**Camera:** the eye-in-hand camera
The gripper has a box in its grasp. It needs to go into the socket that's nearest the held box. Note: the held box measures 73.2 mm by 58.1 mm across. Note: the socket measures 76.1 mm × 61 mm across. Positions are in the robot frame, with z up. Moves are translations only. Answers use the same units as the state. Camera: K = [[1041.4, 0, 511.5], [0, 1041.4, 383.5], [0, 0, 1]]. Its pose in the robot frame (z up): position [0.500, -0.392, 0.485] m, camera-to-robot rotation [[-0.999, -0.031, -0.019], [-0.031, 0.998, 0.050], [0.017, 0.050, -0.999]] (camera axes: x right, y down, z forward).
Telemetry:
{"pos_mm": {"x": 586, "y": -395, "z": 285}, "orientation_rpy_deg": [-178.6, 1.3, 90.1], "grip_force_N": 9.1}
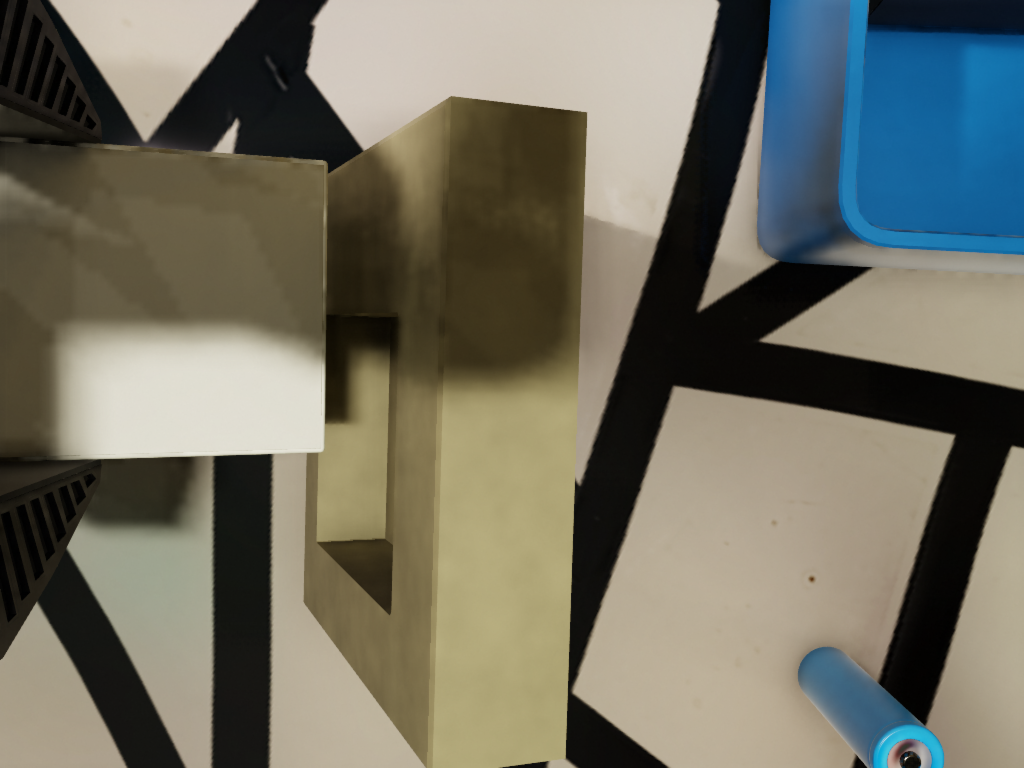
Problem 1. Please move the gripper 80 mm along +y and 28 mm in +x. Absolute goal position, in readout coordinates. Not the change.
{"x": 614, "y": -315, "z": 285}
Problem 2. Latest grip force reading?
9.1 N
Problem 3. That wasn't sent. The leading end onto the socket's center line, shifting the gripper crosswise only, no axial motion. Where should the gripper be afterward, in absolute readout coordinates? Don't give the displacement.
{"x": 584, "y": -363, "z": 289}
